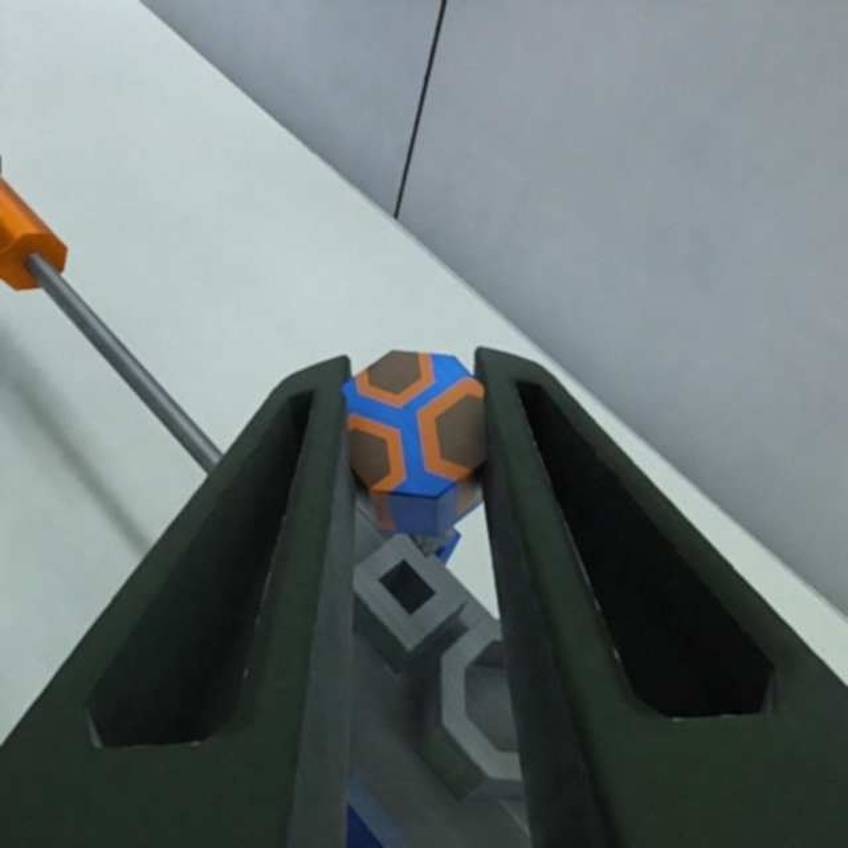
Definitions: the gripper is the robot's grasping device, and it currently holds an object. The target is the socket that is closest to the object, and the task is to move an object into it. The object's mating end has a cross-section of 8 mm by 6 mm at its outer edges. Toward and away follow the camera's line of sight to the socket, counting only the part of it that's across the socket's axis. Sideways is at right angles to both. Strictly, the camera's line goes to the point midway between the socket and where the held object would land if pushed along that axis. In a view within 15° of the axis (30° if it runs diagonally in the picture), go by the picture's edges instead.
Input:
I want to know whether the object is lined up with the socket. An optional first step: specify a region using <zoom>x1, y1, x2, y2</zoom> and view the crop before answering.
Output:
<zoom>250, 380, 610, 740</zoom>
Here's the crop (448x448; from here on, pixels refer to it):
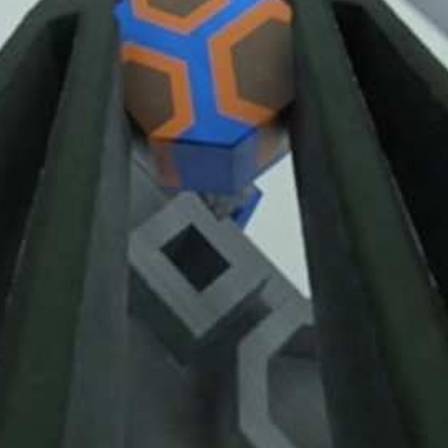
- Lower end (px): (218, 183)
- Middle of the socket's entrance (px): (195, 257)
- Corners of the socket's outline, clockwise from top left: (157, 248), (191, 222), (232, 266), (199, 294)
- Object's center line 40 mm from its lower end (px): (204, 59)
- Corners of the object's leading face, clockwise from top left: (179, 173), (217, 144), (257, 193), (218, 223)
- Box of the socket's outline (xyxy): [157, 222, 232, 294]
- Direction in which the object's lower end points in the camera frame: [0.03, 0.39, 0.92]
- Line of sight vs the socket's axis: 26.9°
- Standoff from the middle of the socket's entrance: 22.1 mm
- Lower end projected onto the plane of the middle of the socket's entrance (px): (184, 257)

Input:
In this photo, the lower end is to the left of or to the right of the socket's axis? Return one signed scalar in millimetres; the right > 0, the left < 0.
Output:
-1.5

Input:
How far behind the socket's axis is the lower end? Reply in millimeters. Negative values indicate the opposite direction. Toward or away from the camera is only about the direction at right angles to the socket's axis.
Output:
-0.9

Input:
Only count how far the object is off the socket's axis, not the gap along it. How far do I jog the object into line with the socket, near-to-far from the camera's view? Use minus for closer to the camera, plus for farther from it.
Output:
+0.9 mm

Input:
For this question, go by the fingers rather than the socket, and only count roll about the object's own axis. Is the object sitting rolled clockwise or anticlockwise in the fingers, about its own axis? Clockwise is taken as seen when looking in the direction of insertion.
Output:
Anticlockwise

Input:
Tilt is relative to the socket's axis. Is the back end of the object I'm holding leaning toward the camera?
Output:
Yes.

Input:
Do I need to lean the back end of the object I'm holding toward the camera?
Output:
No.

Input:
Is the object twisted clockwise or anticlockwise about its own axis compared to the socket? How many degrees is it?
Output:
Clockwise, 4.9°

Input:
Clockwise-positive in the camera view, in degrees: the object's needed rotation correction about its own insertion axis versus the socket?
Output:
-4.9°
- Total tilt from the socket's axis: 20.2°
